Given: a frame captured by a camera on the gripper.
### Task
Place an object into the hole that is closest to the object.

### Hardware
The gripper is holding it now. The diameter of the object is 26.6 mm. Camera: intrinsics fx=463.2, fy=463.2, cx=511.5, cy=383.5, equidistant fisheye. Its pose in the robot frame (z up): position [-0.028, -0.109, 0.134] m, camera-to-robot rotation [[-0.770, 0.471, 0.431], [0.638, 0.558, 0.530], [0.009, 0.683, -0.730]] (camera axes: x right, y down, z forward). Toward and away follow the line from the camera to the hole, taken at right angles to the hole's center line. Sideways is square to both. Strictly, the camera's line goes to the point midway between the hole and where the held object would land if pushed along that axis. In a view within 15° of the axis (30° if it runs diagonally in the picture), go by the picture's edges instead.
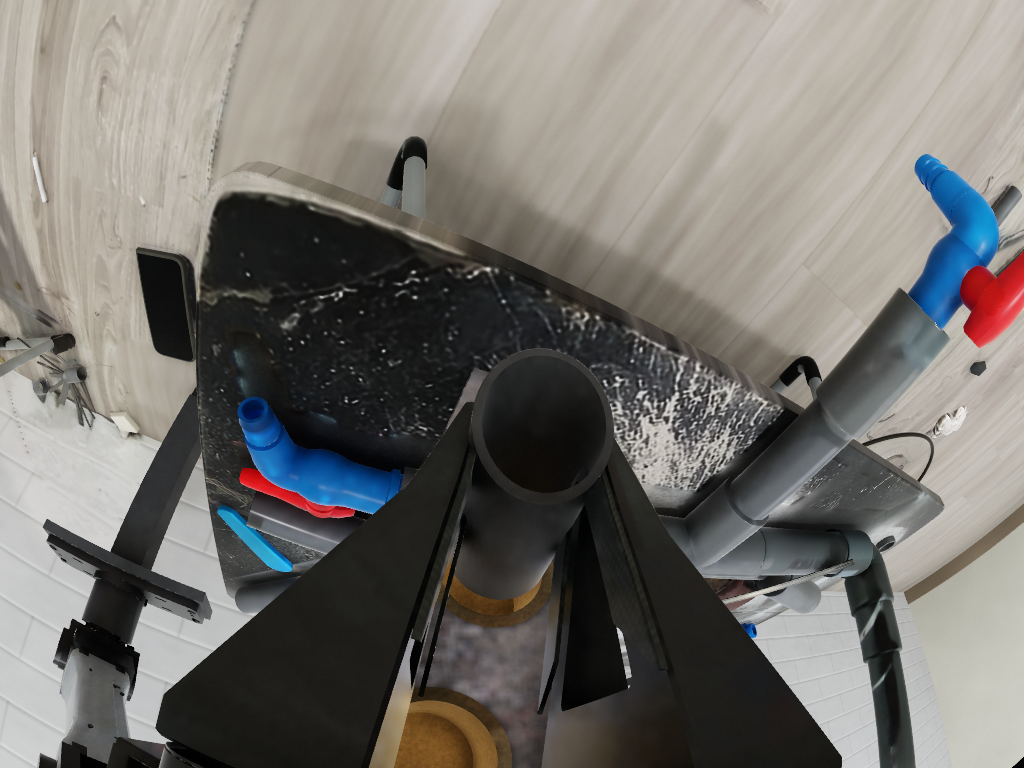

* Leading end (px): (497,554)
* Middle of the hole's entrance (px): (491,565)
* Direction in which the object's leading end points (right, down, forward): [-0.19, 0.73, 0.66]
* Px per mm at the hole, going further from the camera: 3.2
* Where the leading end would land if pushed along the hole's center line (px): (494,560)

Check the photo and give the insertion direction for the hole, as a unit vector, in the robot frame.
[0.81, 0.59, 0.00]

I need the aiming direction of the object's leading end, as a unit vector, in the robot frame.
[0.77, 0.64, 0.02]

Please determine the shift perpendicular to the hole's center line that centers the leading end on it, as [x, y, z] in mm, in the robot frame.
[0.5, -0.7, 1.6]

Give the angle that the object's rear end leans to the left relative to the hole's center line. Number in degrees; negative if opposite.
4

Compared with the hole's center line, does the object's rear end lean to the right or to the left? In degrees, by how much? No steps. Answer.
4 degrees left

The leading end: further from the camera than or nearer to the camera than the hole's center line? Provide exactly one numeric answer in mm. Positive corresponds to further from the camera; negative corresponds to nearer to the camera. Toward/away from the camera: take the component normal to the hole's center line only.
2

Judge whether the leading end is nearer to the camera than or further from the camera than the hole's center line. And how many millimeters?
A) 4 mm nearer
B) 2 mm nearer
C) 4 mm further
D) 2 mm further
D
